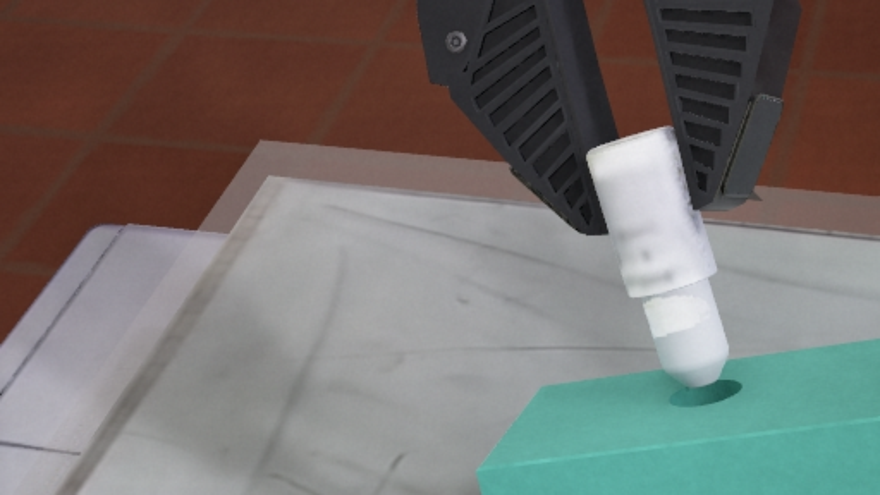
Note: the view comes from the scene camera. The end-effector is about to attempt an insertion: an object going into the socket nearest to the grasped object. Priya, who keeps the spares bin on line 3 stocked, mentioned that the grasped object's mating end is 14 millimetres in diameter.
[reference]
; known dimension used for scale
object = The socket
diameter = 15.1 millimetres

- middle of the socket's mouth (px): (705, 393)
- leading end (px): (703, 383)
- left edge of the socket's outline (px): (668, 401)
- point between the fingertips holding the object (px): (666, 216)
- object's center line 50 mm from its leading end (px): (631, 147)
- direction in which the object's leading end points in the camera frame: [0.30, 0.95, 0.08]
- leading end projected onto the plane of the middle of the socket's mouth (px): (705, 392)
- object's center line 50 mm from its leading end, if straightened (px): (648, 146)
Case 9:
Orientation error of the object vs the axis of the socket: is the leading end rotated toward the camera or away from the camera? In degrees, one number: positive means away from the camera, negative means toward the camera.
-7
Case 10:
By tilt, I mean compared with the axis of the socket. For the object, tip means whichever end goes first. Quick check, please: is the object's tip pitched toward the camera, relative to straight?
Yes
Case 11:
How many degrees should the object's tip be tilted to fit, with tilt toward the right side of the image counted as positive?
-4°
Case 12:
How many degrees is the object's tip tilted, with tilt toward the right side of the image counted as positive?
4°
